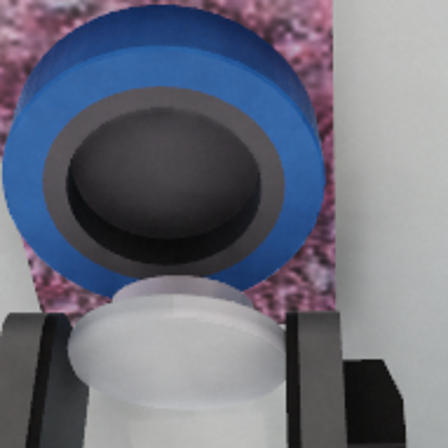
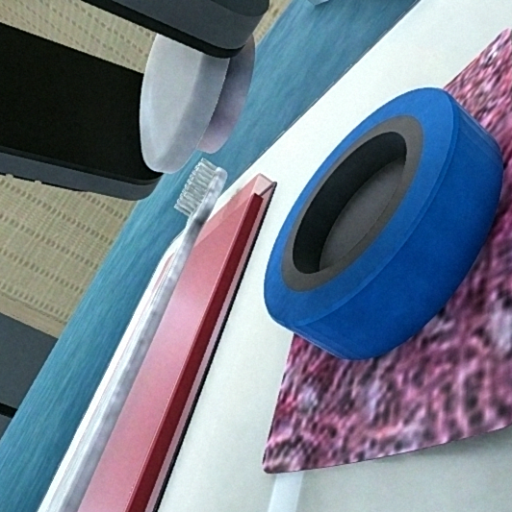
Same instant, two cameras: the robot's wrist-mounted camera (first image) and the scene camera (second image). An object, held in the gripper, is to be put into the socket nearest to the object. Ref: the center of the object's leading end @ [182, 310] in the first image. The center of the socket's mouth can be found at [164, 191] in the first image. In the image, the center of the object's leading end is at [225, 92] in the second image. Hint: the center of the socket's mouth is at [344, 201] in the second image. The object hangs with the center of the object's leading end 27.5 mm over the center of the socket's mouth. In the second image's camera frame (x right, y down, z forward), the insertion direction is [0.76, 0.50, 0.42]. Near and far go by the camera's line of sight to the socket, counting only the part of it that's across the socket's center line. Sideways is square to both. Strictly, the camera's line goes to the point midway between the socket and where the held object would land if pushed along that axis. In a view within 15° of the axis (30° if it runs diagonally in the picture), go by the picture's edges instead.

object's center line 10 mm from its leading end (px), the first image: [178, 379]
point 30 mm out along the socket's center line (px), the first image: [157, 325]
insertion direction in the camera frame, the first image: [-0.02, -0.61, 0.79]
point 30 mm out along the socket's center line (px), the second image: [202, 94]
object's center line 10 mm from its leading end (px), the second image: [161, 65]
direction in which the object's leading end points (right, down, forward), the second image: [0.82, 0.18, 0.54]
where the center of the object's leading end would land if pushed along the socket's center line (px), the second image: [356, 193]
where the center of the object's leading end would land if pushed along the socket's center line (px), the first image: [184, 190]
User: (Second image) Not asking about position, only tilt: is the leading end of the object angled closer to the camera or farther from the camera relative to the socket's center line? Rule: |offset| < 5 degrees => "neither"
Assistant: farther
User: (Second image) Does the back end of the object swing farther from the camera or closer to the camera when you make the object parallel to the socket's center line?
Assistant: farther
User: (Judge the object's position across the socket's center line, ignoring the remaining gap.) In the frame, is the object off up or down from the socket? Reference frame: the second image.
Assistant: up
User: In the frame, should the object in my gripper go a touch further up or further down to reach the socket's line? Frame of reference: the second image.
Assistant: down
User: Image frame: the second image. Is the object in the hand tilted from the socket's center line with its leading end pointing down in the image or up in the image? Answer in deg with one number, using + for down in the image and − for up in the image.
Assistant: -15
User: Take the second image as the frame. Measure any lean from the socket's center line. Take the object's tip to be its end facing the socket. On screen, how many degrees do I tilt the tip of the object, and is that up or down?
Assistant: 15°, down
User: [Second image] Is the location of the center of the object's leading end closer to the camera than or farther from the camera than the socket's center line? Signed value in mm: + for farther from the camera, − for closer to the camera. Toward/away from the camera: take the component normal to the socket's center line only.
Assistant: -2.1
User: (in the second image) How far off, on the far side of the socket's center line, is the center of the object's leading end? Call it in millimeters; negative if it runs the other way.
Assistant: -2.1
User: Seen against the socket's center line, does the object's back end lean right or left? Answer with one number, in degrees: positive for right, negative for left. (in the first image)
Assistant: -1
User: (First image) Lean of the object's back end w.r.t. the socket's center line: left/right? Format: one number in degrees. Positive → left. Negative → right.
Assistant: 1
